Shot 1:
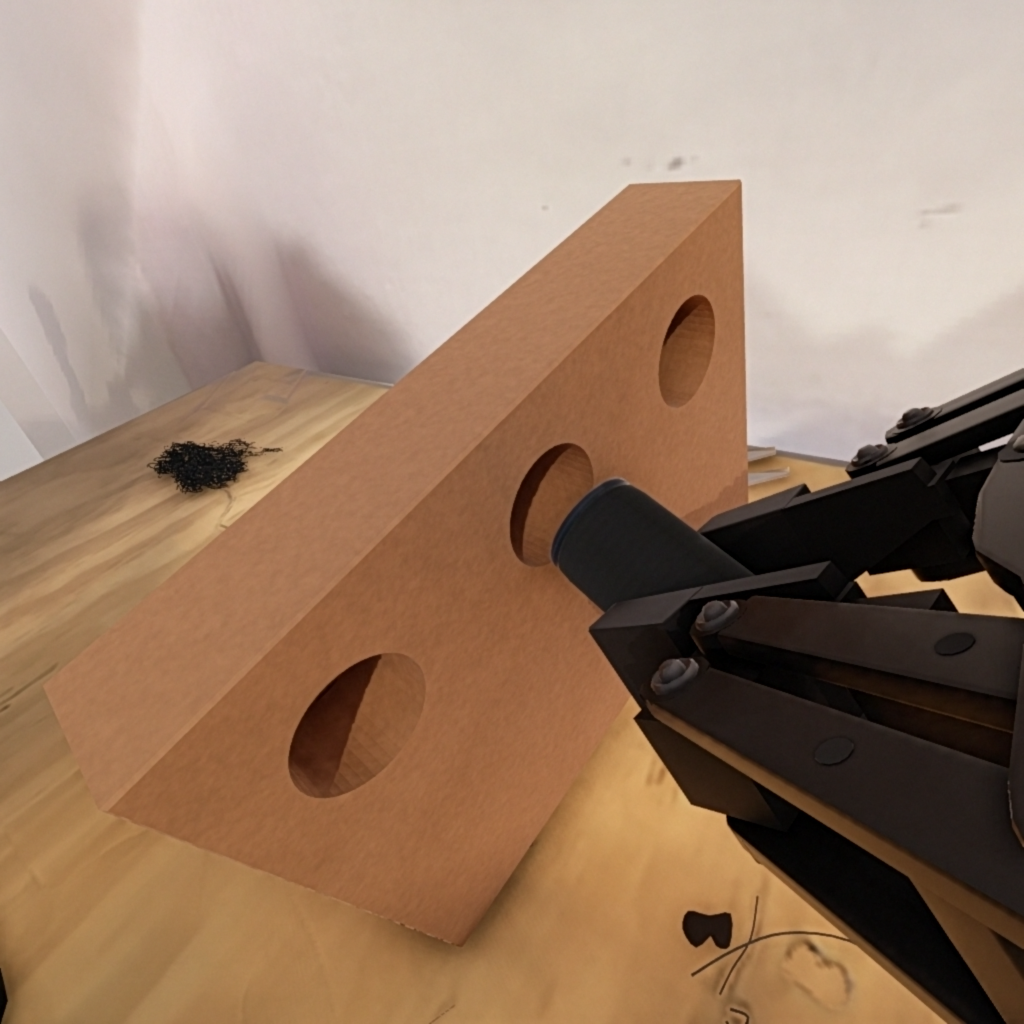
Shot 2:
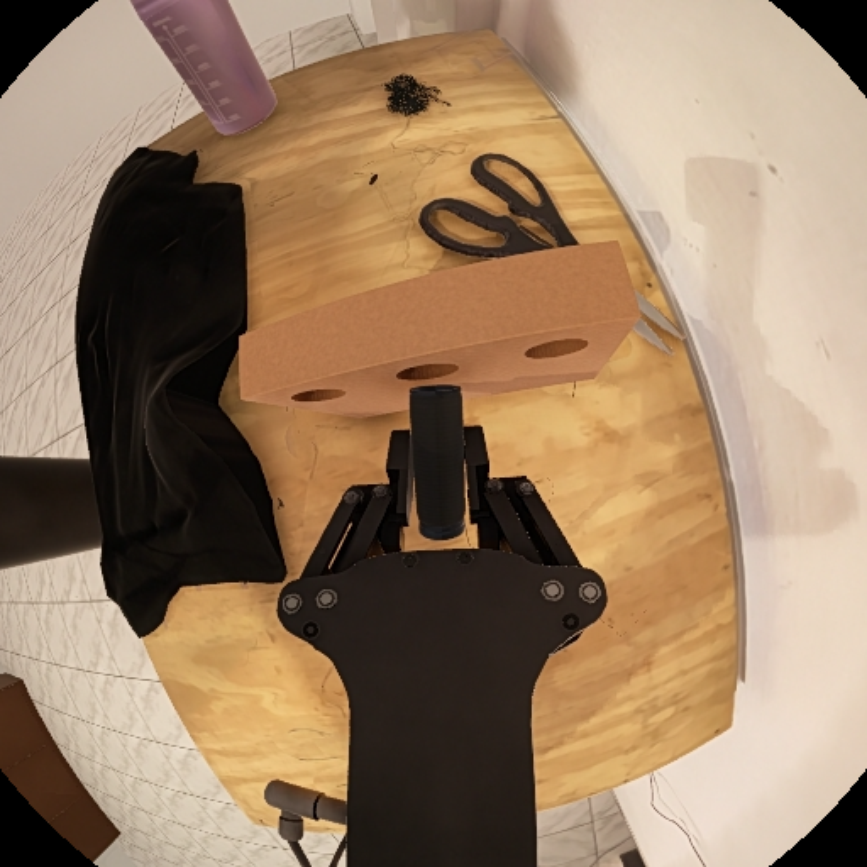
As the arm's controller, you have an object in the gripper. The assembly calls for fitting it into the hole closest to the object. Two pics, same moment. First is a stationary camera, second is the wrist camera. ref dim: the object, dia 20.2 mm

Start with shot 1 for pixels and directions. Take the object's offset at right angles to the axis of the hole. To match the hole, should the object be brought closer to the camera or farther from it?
Closer
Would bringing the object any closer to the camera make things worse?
No
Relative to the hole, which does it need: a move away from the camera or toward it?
toward
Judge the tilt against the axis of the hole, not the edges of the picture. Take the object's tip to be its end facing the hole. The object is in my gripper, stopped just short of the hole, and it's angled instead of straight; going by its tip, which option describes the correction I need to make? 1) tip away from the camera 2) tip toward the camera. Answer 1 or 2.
1
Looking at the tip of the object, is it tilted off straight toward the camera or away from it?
Toward
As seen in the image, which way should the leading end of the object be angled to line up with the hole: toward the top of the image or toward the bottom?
bottom
